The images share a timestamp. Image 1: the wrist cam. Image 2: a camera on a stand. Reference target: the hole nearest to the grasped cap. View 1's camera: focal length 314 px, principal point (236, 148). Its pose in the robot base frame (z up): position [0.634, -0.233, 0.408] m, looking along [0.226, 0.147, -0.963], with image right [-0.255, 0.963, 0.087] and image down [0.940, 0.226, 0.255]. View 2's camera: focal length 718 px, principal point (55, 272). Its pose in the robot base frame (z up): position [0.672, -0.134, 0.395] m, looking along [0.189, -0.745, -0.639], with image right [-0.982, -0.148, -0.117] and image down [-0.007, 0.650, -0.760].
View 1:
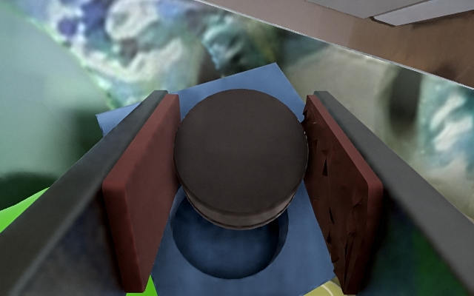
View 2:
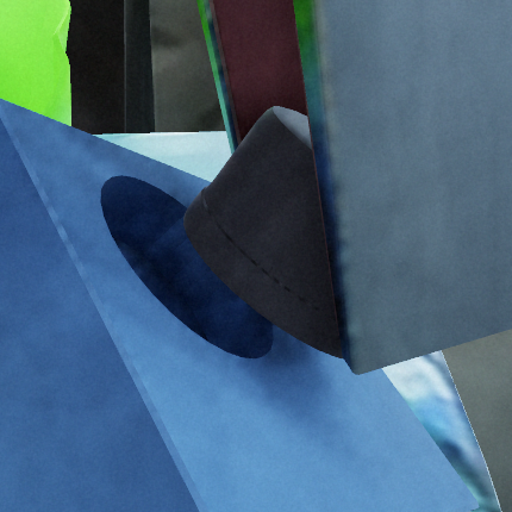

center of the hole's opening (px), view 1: (230, 215)
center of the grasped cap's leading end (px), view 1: (240, 171)
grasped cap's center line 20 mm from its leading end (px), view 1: (240, 144)
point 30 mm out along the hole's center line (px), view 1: (244, 170)
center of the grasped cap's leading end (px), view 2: (277, 279)
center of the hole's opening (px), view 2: (189, 261)
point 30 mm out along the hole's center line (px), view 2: (356, 113)
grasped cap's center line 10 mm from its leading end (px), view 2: (321, 226)
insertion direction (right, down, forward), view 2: [-0.61, 0.62, 0.49]
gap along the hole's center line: 0.63 cm
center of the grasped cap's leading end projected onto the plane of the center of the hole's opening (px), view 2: (245, 304)
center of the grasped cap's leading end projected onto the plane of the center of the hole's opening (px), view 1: (237, 180)

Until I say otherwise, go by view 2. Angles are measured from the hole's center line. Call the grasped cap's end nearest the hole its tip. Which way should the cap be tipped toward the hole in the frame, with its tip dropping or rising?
rising

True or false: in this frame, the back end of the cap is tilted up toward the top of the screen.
True

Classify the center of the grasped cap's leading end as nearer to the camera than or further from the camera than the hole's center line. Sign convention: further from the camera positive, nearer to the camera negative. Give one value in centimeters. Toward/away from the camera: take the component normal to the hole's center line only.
0.53

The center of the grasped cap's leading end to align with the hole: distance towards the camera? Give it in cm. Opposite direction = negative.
0.53

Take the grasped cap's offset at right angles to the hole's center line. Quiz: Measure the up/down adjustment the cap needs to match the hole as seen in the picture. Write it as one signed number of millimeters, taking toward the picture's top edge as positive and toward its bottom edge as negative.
+10.2 mm

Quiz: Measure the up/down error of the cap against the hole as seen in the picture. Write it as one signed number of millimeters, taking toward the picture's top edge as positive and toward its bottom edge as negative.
-10.2 mm

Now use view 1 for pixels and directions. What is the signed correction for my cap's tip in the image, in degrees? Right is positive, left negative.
-4°

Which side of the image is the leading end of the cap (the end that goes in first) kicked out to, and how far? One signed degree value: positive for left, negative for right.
-4°
